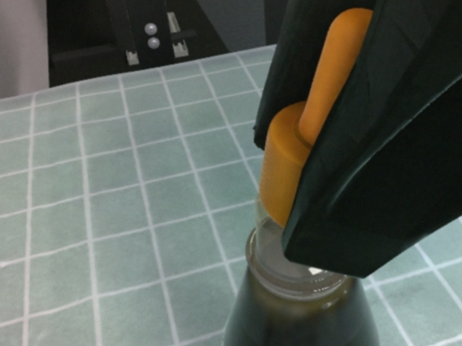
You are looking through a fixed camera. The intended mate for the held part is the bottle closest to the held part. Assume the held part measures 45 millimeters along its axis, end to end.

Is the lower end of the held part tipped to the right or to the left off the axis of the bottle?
left
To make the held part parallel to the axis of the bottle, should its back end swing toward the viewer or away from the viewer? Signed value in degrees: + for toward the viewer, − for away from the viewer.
2
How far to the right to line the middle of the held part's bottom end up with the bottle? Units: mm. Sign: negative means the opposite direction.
-5.6
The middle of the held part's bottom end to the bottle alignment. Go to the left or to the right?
left
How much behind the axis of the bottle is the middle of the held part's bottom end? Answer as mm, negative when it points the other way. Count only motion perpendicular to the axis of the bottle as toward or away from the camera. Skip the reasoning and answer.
-7.1
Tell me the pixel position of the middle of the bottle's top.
(301, 240)
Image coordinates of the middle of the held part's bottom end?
(324, 196)
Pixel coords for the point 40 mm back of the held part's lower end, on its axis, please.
(359, 36)
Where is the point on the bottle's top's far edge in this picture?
(302, 208)
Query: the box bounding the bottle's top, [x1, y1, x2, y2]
[255, 208, 348, 277]
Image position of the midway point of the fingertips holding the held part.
(300, 196)
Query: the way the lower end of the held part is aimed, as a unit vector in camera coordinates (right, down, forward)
[-0.10, 0.74, 0.66]
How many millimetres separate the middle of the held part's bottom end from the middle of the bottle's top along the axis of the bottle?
23.8 mm
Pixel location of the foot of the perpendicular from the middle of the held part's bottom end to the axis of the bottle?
(301, 176)
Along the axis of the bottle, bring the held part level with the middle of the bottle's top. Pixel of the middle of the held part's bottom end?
(321, 260)
